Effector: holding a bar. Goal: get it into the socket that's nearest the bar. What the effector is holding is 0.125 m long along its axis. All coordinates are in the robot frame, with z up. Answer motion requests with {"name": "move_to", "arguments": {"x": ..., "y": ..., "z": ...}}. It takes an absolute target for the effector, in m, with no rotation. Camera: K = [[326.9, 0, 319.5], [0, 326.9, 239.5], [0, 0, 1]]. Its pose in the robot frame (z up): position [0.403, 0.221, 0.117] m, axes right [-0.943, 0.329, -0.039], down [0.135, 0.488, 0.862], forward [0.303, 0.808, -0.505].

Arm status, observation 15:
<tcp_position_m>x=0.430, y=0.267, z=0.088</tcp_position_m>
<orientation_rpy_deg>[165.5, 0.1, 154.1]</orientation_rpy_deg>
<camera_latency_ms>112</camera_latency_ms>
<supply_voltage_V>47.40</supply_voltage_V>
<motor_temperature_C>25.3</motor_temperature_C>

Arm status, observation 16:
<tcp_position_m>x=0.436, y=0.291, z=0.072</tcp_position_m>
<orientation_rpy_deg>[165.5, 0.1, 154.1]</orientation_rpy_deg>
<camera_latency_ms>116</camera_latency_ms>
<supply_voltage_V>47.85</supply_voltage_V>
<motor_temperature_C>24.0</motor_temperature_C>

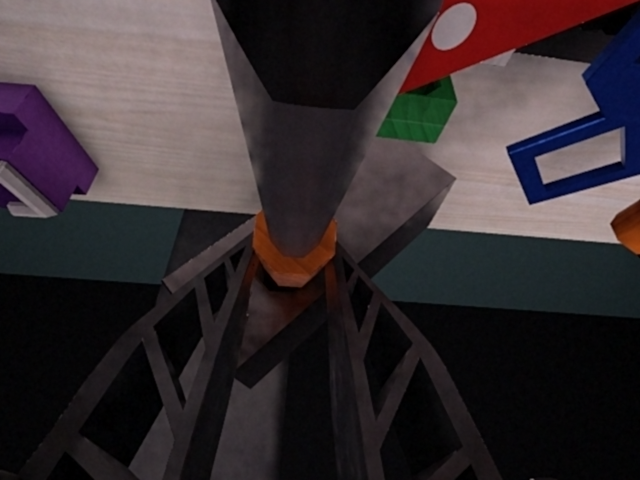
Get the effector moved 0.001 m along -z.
{"name": "move_to", "arguments": {"x": 0.436, "y": 0.291, "z": 0.071}}
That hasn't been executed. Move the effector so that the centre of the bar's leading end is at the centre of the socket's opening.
{"name": "move_to", "arguments": {"x": 0.440, "y": 0.294, "z": 0.072}}
